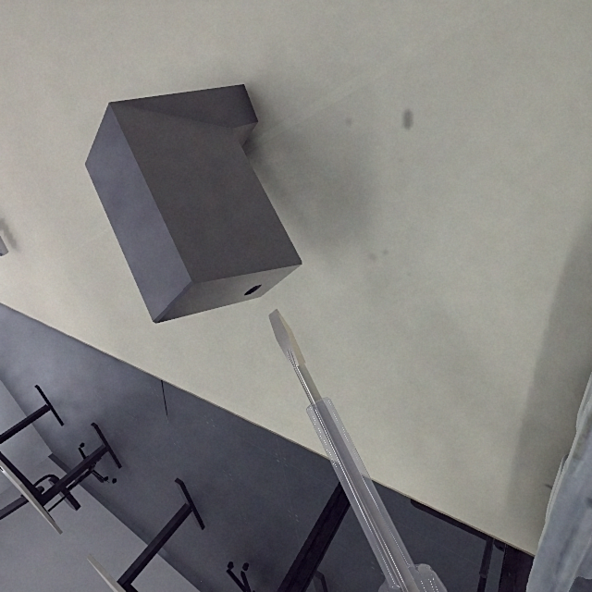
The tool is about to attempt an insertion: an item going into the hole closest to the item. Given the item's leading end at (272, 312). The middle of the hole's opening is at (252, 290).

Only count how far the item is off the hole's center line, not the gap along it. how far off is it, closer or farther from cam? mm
farther, 1.7 mm
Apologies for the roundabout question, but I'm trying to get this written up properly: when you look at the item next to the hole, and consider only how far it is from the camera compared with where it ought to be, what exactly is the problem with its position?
It's too far from the camera
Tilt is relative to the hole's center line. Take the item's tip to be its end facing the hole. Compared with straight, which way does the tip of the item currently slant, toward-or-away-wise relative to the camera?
Away from the camera
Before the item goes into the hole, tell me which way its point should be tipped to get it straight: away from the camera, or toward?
Toward
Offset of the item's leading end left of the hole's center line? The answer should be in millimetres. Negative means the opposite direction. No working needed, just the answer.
-1.9
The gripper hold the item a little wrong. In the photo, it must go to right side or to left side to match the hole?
Left side
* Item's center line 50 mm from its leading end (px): (379, 528)
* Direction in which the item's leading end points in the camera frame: [-0.44, -0.86, 0.26]
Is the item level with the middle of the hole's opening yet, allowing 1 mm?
No
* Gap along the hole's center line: 6.5 mm
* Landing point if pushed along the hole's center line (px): (260, 288)
